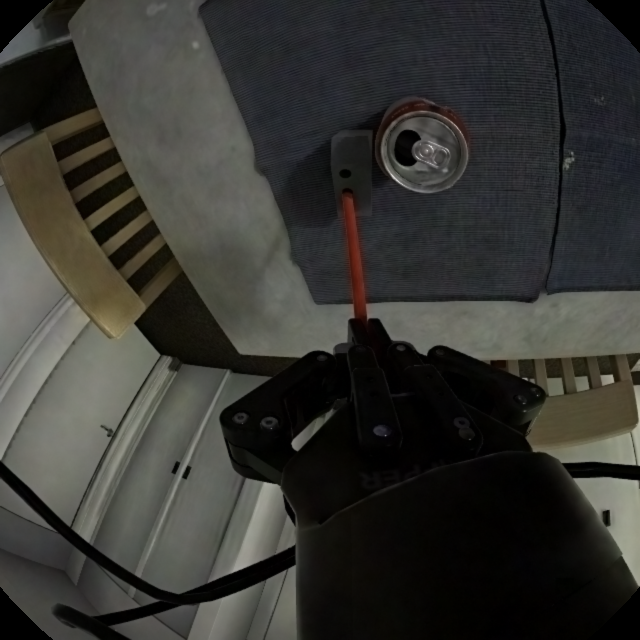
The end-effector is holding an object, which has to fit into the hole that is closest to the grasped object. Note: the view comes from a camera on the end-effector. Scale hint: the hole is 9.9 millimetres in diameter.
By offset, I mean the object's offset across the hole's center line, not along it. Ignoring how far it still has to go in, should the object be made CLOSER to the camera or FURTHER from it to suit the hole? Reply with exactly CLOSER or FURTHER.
FURTHER
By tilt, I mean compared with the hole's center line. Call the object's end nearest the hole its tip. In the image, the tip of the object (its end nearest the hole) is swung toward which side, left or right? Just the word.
left
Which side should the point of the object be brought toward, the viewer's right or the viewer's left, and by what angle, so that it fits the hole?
The viewer's right, 4.7°
